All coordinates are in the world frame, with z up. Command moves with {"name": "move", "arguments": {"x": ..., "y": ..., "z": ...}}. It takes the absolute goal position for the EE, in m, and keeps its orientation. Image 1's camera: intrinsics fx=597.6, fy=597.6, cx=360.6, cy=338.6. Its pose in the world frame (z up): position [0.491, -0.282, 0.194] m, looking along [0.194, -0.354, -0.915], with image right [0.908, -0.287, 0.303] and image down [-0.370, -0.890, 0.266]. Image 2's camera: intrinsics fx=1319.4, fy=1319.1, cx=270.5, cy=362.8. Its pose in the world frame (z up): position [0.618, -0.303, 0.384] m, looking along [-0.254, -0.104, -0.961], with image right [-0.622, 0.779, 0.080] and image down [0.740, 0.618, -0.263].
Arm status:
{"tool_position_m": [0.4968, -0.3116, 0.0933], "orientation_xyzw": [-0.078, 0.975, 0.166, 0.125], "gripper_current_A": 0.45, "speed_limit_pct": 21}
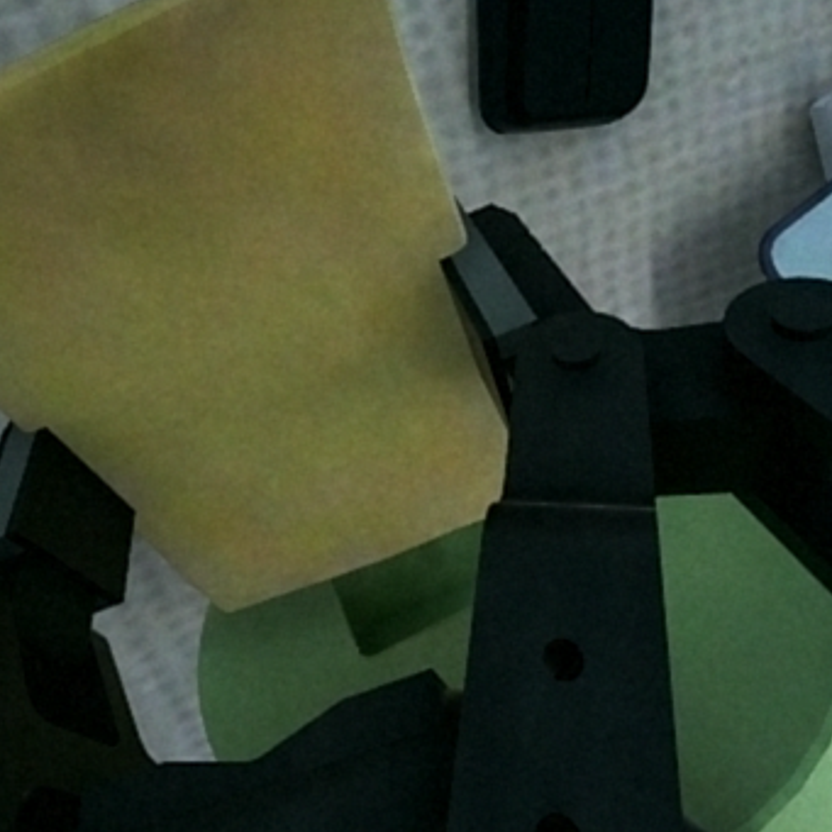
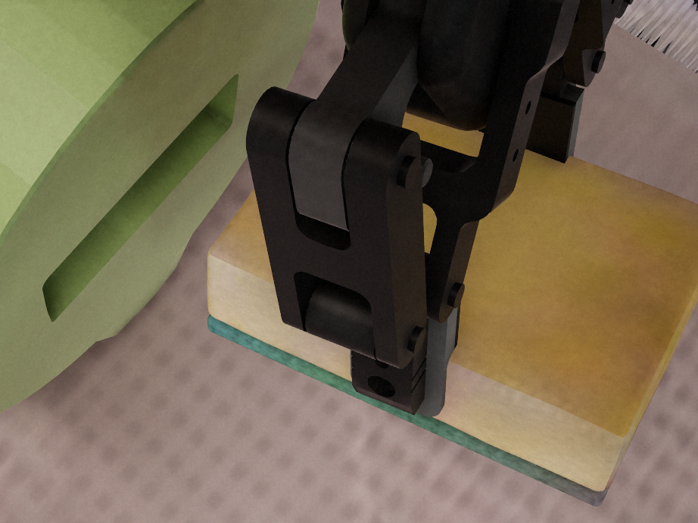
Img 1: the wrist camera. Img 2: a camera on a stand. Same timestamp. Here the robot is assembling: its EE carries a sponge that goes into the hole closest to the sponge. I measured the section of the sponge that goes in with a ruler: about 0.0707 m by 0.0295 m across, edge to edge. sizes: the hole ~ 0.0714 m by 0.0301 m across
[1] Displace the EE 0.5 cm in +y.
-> {"name": "move", "arguments": {"x": 0.4968, "y": -0.3066, "z": 0.0933}}

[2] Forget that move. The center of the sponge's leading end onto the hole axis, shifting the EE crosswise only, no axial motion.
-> {"name": "move", "arguments": {"x": 0.5178, "y": -0.3116, "z": 0.0920}}

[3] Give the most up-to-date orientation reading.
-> [-0.078, 0.975, 0.166, 0.125]
